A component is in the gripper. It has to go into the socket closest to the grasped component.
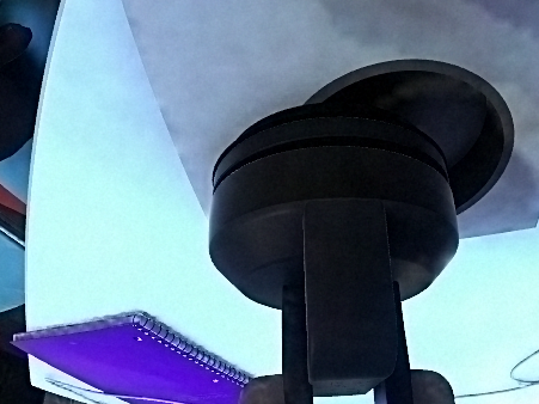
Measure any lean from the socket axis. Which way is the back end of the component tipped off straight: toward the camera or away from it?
The back end is tipped away from the camera.

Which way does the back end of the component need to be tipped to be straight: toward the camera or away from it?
The back end needs to be tipped toward the camera.

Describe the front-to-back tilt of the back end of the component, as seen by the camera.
Leaning away from the camera

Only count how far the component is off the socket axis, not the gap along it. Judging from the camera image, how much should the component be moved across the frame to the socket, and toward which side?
25 mm toward the right

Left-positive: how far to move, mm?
-25 mm

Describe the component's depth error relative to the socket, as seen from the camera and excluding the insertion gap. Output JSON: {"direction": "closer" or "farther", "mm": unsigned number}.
{"direction": "closer", "mm": 10}

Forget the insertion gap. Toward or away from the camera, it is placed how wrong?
Too much toward the camera
